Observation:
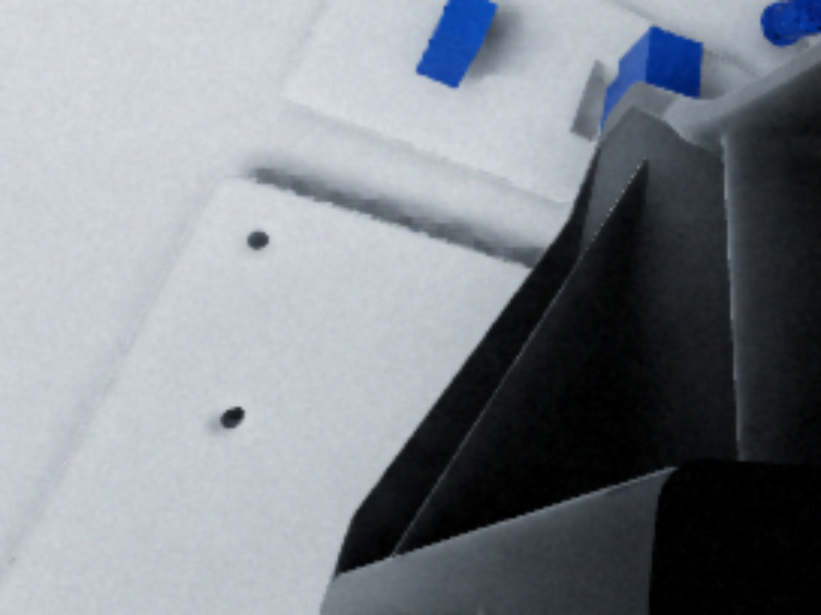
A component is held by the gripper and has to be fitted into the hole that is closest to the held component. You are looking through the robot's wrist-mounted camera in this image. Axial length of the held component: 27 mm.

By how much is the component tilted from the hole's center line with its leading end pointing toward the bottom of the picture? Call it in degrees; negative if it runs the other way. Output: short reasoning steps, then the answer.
Leading end at (618, 125)
20 mm back along its center line: (657, 93)
If it were straight, that would be at (659, 115)
The difference has a component of 21.8 px toward the top of the picture
At about 5.0 px/mm, that's 21.8 / 5.0 = 4.4 mm
Its tail end leans asin(4.4 / 20) = 13° that way, so its leading end points toward the bottom of the picture
Final answer: 13
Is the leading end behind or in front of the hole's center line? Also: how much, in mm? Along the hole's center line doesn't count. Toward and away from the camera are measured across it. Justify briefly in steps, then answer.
Leading end at (618, 125), hole at (601, 102)
Gap along the axis ≈ 4.9 mm
Pushed straight in, it lands at (610, 126)
Its miss has a component of 1.4 px away from the viewer
Scale that way ≈ 3.85 px/mm
Offset = 1.4 / 3.85 = 0.4 mm
Final answer: behind, 0.4 mm
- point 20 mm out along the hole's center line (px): (638, 90)
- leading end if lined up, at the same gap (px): (610, 100)
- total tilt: 13°
